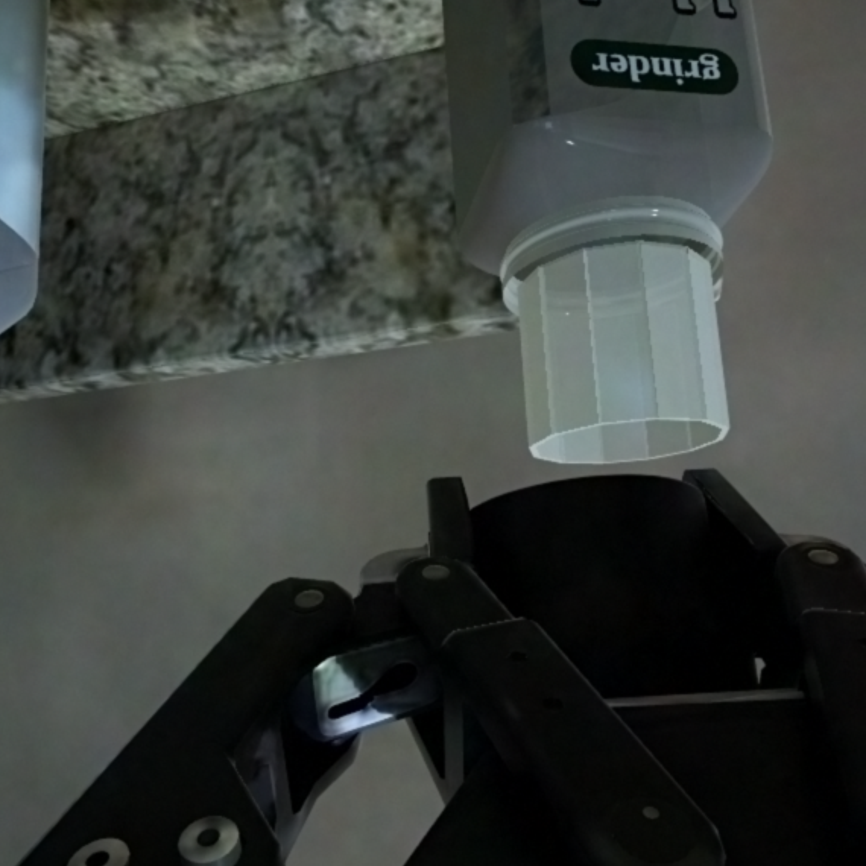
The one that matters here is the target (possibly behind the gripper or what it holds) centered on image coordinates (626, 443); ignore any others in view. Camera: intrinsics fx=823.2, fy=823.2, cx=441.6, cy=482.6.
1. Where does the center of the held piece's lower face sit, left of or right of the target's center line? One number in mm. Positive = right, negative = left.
-11

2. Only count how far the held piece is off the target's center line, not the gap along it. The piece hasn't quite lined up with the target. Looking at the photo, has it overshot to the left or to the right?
It has overshot to the left.

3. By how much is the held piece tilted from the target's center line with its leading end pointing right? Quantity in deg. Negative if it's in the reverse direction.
-3

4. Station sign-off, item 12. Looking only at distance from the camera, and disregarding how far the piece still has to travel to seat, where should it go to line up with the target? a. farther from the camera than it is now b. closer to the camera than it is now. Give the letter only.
a

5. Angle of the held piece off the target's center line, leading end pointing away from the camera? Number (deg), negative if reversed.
8

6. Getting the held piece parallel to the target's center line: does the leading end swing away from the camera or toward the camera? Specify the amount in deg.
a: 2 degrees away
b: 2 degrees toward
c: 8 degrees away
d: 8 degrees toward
d

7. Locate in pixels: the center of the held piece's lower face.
(577, 513)

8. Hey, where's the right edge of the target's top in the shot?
(729, 434)

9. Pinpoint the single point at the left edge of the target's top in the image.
(528, 452)

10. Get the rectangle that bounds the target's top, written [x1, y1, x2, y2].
[529, 418, 728, 463]

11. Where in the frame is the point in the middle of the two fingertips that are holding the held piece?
(569, 511)

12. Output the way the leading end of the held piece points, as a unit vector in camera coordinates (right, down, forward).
[-0.08, -0.95, 0.32]

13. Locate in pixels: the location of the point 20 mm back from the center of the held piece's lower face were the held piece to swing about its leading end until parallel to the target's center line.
(586, 618)

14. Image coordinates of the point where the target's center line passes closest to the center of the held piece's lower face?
(633, 518)

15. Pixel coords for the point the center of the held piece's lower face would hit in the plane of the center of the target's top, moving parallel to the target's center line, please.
(571, 433)
